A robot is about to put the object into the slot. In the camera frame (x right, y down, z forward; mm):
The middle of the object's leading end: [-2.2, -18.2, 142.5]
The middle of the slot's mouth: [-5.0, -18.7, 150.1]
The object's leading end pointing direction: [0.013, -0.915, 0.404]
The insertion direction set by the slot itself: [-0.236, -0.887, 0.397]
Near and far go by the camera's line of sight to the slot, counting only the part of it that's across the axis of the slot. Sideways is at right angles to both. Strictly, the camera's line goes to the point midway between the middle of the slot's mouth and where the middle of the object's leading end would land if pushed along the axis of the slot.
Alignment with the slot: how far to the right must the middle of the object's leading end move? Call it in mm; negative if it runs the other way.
-3
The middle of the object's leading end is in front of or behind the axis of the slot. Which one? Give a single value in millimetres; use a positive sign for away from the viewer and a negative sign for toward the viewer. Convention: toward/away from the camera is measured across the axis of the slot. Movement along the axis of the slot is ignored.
-6
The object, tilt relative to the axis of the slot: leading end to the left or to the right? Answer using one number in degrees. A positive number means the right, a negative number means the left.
+14.4
